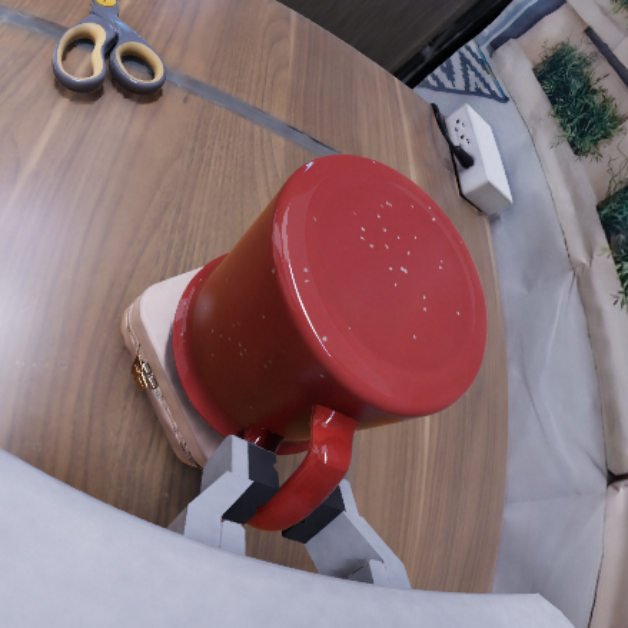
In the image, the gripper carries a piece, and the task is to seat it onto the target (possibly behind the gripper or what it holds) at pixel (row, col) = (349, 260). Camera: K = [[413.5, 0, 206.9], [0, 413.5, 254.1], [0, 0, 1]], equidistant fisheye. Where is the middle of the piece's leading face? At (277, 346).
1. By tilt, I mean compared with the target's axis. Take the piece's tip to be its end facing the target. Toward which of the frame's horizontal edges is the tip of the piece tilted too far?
Toward the bottom edge
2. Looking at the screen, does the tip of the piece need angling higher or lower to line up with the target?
Higher
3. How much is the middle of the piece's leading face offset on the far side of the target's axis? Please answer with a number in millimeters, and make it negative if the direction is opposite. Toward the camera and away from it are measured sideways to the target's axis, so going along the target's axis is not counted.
-9
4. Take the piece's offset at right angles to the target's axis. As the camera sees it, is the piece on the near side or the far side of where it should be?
the near side
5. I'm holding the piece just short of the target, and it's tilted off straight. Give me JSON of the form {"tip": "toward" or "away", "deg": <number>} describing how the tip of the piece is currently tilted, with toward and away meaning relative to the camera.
{"tip": "away", "deg": 4}
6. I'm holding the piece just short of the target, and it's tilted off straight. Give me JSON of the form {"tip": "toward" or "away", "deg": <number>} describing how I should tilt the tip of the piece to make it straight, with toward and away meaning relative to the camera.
{"tip": "toward", "deg": 4}
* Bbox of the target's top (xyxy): [146, 245, 350, 472]
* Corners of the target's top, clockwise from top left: (146, 297), (285, 245), (350, 386), (226, 472)
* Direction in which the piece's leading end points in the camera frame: [-0.32, 0.45, 0.84]
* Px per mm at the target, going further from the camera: 1.7
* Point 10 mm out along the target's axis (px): (271, 345)
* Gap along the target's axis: 27 mm
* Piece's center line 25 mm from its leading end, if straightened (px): (313, 335)
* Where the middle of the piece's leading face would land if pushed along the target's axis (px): (246, 355)
